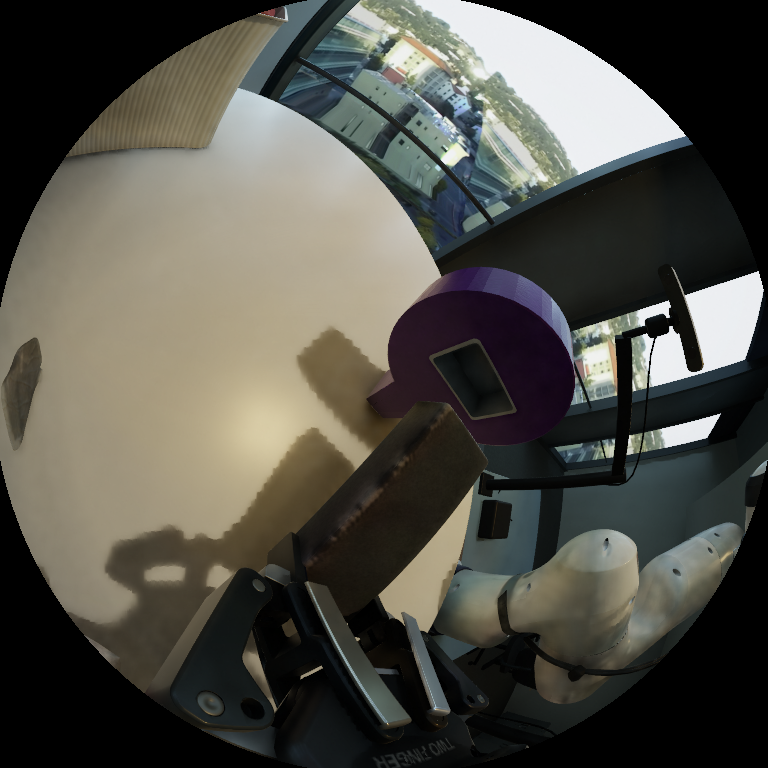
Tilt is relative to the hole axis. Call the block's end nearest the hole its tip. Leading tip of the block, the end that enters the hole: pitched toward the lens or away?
Toward the lens
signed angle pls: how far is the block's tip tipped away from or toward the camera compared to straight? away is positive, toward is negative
-14°
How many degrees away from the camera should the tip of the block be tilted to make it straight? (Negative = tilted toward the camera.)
14°
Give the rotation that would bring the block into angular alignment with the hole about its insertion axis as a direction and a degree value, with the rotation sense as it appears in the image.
clockwise 2 deg
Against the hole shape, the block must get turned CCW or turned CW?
CW
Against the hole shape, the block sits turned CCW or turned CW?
CCW
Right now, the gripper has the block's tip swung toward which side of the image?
Right
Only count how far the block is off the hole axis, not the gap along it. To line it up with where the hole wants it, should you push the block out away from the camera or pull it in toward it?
Pull in
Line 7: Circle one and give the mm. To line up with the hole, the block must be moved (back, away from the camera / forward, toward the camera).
Forward, toward the camera, 2.8 mm
